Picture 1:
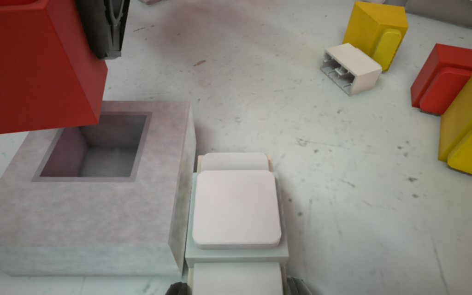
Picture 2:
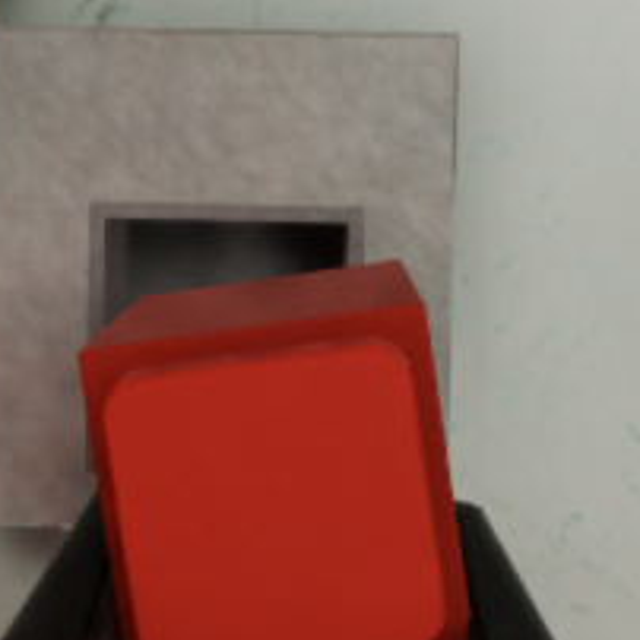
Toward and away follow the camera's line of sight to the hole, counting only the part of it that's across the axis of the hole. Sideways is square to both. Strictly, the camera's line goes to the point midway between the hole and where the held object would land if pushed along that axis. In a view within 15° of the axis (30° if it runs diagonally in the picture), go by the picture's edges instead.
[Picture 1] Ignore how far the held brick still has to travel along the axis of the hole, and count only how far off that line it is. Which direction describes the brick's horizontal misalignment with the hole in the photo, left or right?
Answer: Left
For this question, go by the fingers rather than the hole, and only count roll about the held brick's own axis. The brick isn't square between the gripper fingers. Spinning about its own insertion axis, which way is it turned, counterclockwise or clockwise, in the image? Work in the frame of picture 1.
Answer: counterclockwise
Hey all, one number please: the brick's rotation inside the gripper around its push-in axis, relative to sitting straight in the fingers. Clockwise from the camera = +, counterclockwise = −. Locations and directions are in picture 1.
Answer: -10°
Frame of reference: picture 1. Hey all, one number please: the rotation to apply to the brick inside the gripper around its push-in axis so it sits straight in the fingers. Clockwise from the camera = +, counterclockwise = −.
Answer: 10°
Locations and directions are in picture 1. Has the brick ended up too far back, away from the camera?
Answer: Yes
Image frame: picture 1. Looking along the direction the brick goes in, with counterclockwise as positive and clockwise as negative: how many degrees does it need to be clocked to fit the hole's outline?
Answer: -10°
